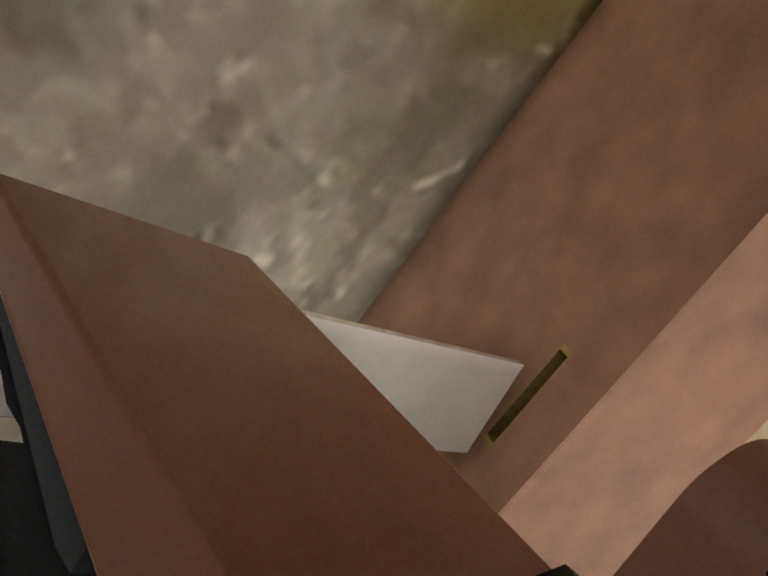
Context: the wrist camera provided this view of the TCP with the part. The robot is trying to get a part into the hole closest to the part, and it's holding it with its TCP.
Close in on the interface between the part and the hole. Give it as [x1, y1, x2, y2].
[310, 226, 660, 576]
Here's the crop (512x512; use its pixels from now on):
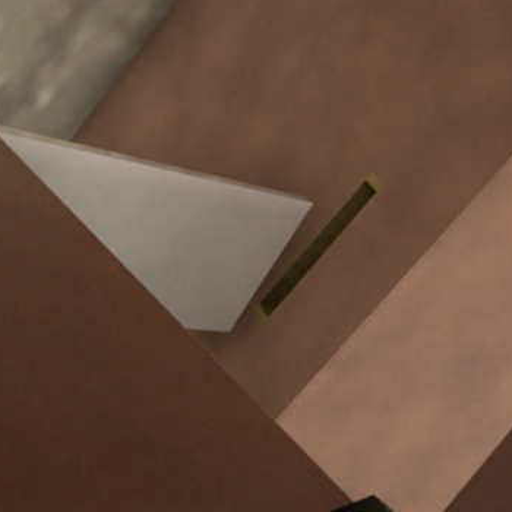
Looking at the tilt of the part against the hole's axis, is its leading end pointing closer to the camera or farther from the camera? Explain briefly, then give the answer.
If it were straight, the part would be seen about 45° from end-on
It's seen about 34° from end-on
Its tail end leans 45 - 34 = 11° closer to the camera, so its leading end points farther from the camera
=> Farther
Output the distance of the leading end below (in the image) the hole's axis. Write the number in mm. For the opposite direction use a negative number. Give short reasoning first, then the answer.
Leading end at x=268, y=265, hole at x=316, y=249
Gap along the axis ≈ 7.0 mm
Pushed straight in, it lands at x=307, y=282
Its miss has a component of 34.0 px down in the image
Scale that way ≈ 8.4 px/mm
Offset = 34.0 / 8.4 = 4.0 mm
=> +4.0
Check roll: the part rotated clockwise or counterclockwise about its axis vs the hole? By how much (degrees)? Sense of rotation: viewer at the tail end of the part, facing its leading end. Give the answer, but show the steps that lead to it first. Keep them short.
Across its leading end, its midline runs from x=226, y=328 to x=311, y=201
Matched to the hole, that would run from x=221, y=322 to x=316, y=207
So it's rolled about 6° counterclockwise
=> Counterclockwise, 6°
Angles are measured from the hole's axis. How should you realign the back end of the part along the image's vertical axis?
Tilt it up
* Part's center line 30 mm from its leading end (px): x=97, y=233
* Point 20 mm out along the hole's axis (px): x=200, y=196
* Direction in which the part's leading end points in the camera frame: [0.65, 0.21, 0.73]
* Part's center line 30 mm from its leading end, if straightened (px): x=72, y=181
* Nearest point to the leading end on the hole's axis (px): x=277, y=231
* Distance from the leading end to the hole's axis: 4.1 mm
